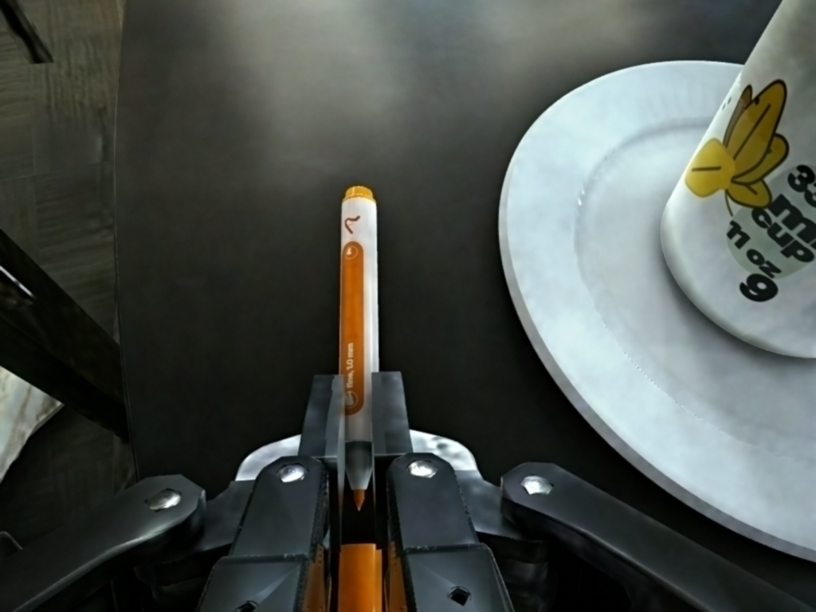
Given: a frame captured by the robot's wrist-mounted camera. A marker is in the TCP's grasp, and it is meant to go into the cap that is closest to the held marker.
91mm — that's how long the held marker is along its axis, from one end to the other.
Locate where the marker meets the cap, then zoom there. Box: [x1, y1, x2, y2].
[250, 380, 460, 590]
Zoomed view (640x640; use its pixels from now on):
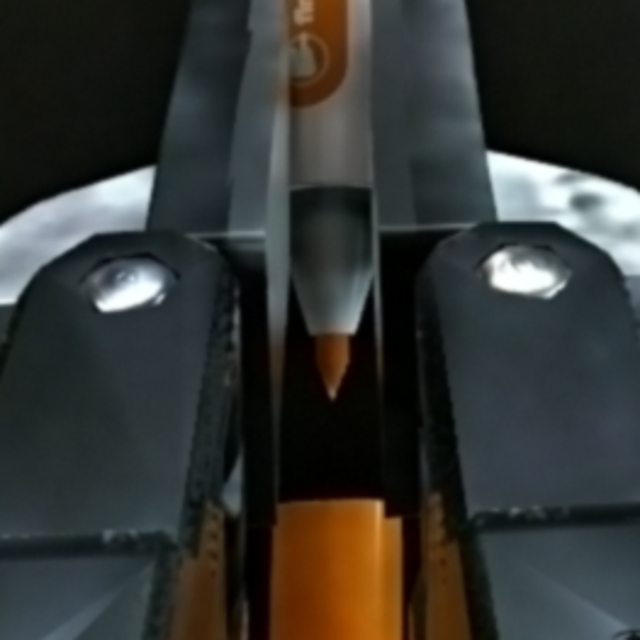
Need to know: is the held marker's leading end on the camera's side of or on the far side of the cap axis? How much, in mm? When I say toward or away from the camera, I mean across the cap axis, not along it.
Unclear from this view: probably between 10.0 mm to the camera's side and 2.0 mm to the far side. I'd look again from closer, or from another side.
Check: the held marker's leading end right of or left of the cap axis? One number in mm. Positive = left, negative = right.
0.5
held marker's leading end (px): (332, 401)
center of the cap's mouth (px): (337, 504)
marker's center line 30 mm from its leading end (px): (331, 26)
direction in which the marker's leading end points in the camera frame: [0.04, 0.92, -0.38]
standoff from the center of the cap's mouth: 6.9 mm
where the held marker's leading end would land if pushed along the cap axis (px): (330, 498)
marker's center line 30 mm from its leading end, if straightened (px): (337, 34)
